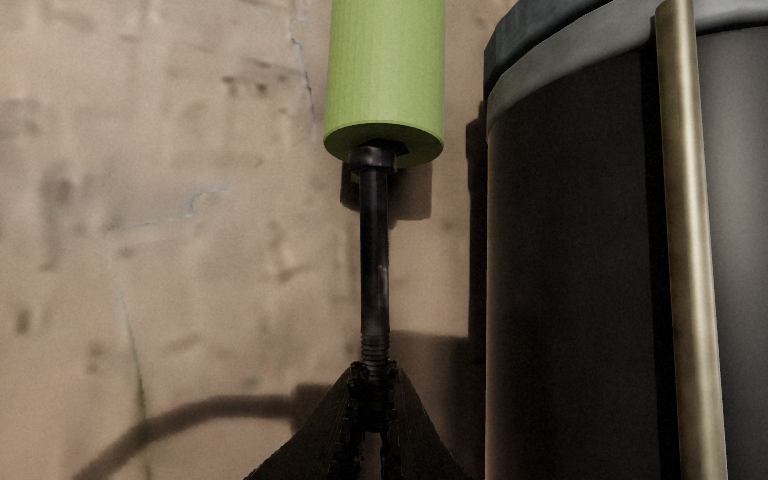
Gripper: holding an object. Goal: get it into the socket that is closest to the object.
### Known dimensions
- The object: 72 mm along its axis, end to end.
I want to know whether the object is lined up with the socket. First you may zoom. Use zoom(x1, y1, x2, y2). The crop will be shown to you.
zoom(280, 100, 500, 320)
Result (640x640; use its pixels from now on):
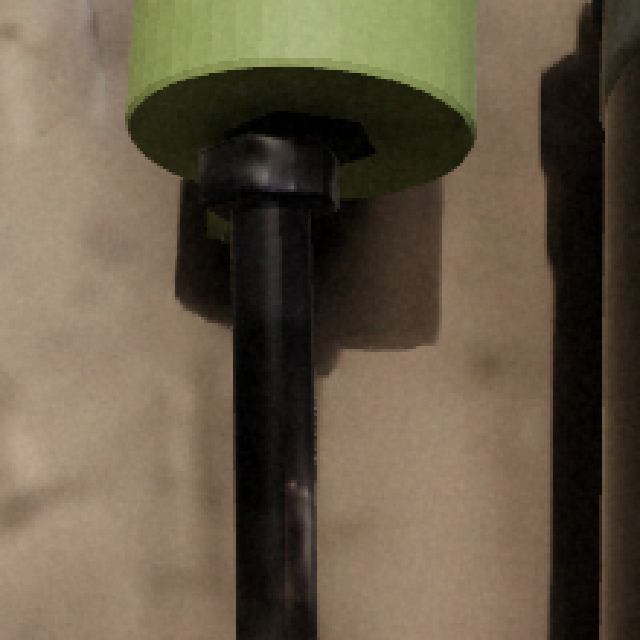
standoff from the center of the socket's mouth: 1.0 mm
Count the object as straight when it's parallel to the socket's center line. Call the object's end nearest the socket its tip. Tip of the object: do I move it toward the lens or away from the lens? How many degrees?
Away from the lens, 4.8°
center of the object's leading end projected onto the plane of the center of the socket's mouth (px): x=270, y=141
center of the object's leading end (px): x=269, y=151
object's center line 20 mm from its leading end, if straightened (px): x=260, y=365
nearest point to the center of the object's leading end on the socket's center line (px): x=300, y=153
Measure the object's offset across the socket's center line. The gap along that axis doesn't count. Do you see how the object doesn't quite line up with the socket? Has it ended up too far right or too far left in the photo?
It's ended up too far left.
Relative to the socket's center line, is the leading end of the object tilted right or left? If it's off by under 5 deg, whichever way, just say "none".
none
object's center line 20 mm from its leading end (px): x=273, y=367
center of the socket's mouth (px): x=300, y=143
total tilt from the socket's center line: 5.8 deg
